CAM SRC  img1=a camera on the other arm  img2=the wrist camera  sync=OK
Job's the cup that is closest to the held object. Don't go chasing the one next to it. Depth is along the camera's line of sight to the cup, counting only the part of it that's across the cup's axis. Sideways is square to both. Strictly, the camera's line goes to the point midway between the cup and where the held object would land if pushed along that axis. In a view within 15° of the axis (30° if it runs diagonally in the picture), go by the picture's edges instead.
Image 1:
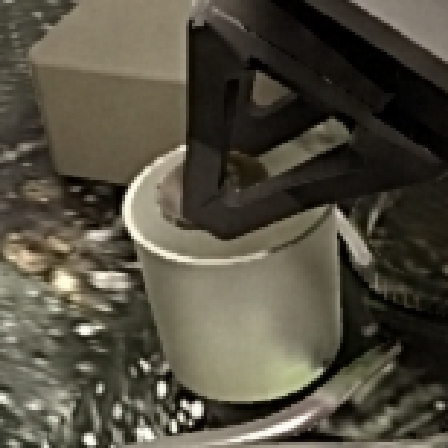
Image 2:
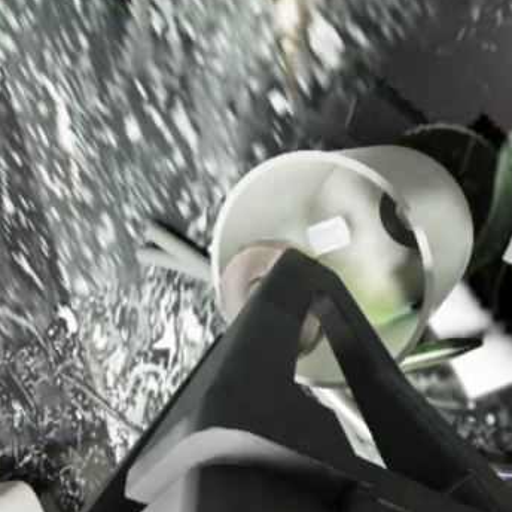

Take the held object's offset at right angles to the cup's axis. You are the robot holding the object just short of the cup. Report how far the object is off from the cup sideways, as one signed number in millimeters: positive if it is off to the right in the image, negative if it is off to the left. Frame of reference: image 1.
-4 mm
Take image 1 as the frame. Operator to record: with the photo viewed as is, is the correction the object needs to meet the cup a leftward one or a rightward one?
Rightward
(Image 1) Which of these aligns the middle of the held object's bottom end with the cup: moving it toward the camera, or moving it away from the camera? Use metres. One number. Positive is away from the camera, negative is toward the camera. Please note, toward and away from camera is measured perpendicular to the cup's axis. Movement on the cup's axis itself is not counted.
+0.007
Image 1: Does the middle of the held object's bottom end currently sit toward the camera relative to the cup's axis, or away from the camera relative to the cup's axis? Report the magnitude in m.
Toward, 0.007 m
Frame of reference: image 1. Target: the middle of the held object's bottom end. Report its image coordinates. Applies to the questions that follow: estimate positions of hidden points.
(214, 198)
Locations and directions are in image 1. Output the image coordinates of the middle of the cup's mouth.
(230, 194)
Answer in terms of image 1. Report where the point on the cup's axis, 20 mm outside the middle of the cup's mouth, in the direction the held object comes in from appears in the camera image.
(221, 135)
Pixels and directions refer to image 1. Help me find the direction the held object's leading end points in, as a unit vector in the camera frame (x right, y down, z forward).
[0.07, 0.67, 0.74]
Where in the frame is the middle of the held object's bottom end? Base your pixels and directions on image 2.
(279, 298)
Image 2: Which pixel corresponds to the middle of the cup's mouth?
(314, 276)
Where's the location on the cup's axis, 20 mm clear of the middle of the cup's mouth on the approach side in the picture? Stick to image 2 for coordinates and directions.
(275, 299)
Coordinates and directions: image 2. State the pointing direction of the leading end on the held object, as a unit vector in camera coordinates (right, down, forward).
[0.47, -0.31, 0.83]
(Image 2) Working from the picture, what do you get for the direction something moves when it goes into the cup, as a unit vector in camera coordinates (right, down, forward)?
[0.44, -0.33, 0.83]
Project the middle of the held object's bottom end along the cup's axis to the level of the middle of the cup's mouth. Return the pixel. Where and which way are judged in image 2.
(289, 292)
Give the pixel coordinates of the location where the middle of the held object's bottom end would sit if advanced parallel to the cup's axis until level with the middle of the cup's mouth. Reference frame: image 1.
(216, 213)
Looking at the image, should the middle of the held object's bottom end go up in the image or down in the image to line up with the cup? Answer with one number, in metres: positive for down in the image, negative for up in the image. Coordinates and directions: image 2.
0.000
